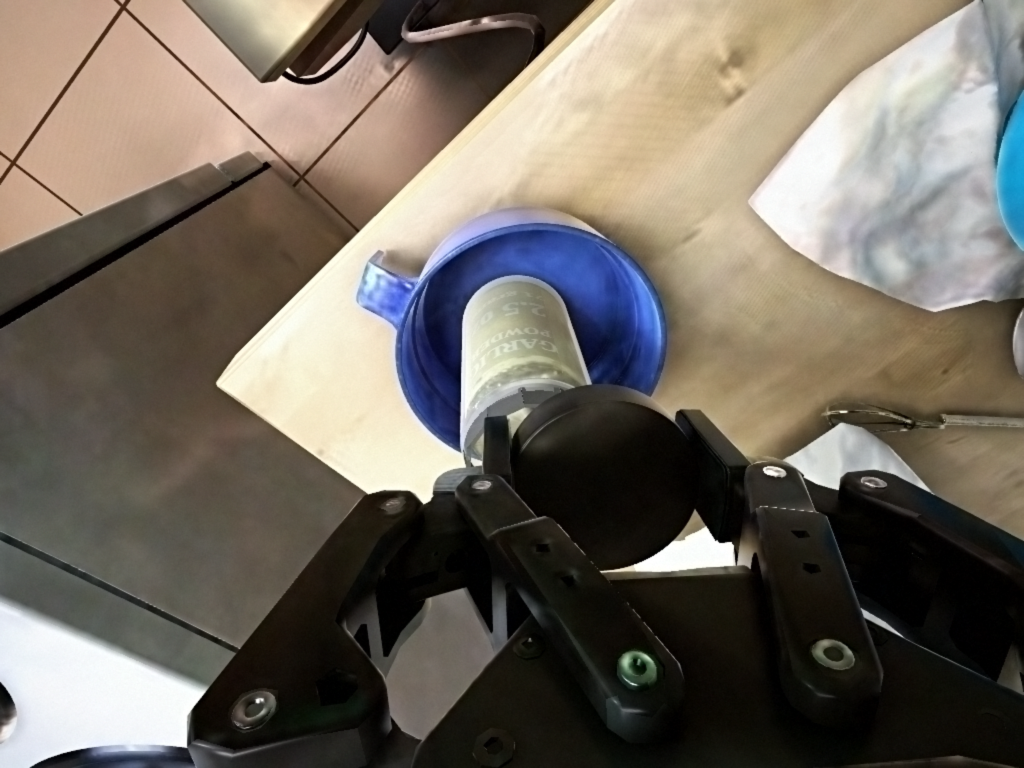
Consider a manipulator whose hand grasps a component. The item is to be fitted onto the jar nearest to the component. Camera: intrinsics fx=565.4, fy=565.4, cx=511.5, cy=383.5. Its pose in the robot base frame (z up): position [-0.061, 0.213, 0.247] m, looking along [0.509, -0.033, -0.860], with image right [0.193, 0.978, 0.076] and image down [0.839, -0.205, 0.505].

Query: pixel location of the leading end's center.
(595, 467)
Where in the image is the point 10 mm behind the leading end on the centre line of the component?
(603, 485)
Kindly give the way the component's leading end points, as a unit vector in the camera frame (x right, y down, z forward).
[-0.06, -0.33, 0.94]
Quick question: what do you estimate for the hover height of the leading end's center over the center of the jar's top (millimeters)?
14.5 mm
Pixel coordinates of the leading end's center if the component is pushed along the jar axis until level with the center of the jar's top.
(586, 437)
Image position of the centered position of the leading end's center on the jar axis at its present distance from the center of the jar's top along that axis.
(543, 495)
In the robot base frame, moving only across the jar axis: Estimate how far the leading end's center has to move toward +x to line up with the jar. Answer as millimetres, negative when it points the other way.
6.3
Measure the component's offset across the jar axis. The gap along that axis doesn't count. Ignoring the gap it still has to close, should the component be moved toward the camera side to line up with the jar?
No
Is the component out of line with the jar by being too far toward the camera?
Yes
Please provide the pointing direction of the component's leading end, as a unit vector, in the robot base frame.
[0.19, -0.02, -0.98]
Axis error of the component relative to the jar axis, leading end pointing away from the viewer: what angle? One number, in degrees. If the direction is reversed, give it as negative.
11
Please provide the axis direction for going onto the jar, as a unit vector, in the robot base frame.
[0.00, 0.00, -1.00]
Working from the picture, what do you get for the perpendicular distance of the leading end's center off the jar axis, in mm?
17.5 mm
